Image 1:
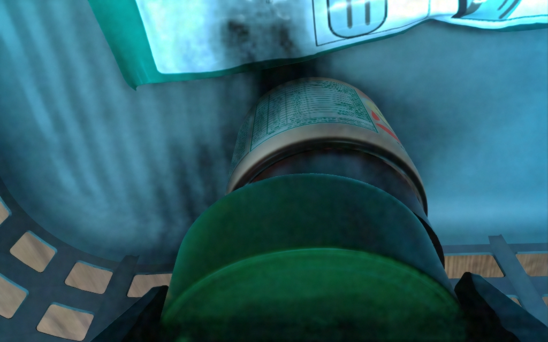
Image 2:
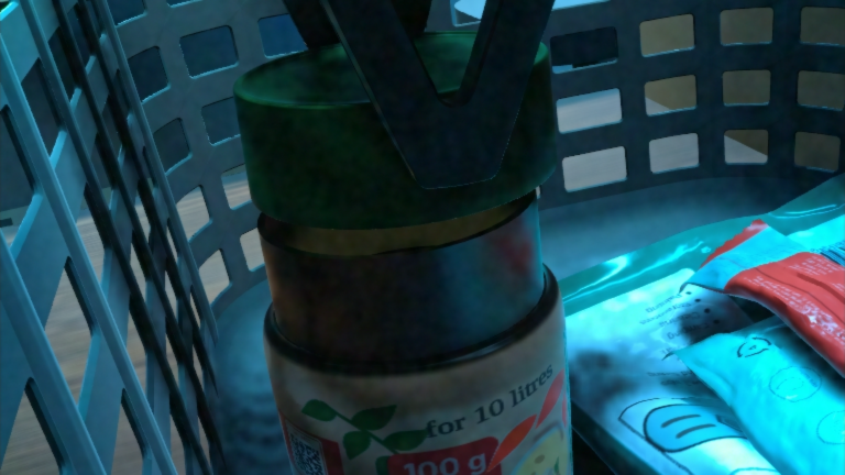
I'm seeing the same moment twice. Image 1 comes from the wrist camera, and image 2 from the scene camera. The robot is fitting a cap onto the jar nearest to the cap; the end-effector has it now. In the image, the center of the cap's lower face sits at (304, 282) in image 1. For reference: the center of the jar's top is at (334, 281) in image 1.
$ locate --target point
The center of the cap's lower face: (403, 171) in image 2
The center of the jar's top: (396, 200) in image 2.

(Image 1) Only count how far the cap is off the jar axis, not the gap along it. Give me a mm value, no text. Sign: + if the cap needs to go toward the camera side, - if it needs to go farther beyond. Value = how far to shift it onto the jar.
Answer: -4.5
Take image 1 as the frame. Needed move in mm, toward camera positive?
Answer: -4.5 mm
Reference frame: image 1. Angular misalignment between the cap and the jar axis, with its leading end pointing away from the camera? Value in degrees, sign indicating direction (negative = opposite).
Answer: 1
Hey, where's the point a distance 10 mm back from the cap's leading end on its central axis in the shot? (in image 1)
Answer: (306, 313)
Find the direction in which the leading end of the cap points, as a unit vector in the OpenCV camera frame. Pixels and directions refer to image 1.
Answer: [0.00, -0.51, 0.86]
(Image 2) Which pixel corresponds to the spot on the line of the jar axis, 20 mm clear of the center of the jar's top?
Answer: (383, 109)
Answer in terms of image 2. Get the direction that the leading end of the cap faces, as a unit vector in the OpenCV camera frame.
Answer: [0.11, 0.92, 0.38]
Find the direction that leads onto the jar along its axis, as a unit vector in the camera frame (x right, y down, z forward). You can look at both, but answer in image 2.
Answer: [0.12, 0.92, 0.38]
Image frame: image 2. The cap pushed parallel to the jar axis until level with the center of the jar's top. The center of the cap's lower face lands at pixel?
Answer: (405, 185)
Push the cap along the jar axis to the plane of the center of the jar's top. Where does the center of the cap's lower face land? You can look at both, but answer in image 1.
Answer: (303, 273)
